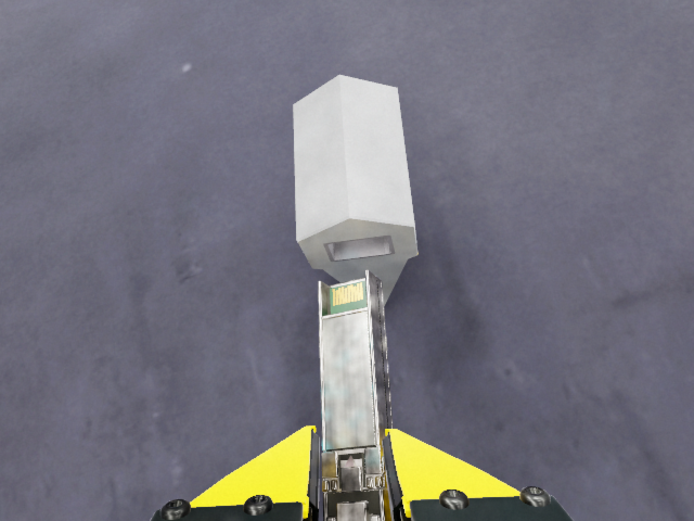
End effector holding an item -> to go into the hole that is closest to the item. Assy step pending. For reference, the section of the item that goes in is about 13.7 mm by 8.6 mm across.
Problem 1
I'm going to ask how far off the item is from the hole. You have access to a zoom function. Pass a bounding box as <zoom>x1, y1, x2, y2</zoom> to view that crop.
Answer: <zoom>180, 200, 500, 520</zoom>
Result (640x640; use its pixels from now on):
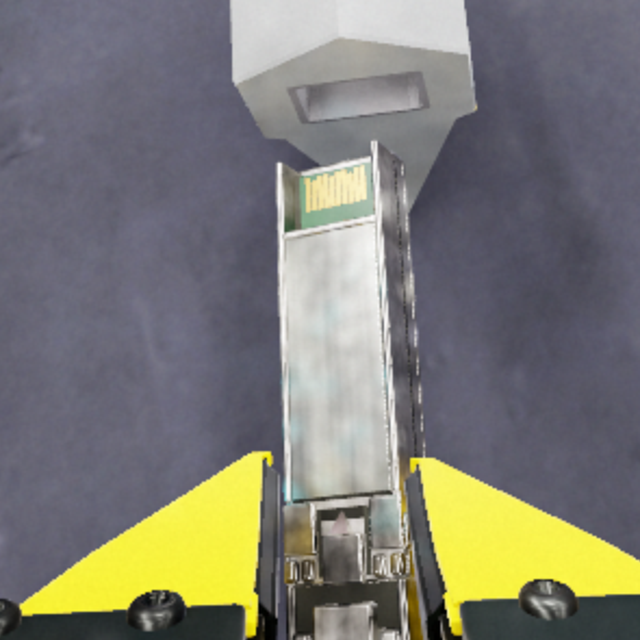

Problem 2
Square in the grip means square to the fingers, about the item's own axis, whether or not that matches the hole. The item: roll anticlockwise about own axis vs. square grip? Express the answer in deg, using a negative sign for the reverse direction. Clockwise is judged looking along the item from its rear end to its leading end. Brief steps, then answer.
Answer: Across its leading end, its midline runs from [290, 168] to [391, 145]
Square in the fingers, that would run from [283, 159] to [396, 155]
So it's rolled about 27° anticlockwise
So: +27

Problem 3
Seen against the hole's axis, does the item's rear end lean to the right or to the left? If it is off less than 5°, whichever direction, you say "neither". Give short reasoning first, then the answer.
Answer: Leading end at [339, 157]
50 mm back along its center line: [362, 606]
If it were straight, that would be at [370, 606]
The difference has a component of 7.4 px to the left
At about 9.77 px/mm, that's 7.4 / 9.77 = 0.8 mm
Its rear end leans asin(0.8 / 50) = 1° that way, so its leading end points to the right
So: neither

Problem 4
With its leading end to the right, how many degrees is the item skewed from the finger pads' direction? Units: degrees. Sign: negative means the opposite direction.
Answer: -1

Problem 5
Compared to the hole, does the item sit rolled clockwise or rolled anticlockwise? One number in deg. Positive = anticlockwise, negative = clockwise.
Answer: +17

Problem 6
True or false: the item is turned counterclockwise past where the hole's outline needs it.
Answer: True

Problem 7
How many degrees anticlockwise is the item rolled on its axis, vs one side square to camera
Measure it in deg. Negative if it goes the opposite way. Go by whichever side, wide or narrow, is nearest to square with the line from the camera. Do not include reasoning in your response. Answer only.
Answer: +25

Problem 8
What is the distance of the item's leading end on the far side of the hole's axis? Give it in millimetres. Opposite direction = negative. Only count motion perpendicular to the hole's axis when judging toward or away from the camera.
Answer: -0.8

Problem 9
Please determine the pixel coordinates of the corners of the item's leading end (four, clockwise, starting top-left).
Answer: [273, 157], [377, 132], [405, 156], [305, 179]

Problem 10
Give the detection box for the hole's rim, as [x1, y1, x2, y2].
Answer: [294, 73, 422, 121]

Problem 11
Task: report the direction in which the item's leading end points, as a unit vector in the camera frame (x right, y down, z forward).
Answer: [-0.04, -0.91, 0.42]

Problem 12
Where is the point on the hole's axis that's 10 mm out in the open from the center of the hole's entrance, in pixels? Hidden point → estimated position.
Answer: [365, 172]

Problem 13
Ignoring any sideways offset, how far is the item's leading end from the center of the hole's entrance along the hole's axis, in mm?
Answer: 8.1 mm

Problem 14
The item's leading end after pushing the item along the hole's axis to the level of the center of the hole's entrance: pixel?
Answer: [335, 97]

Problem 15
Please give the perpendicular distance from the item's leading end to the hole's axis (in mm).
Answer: 3.1
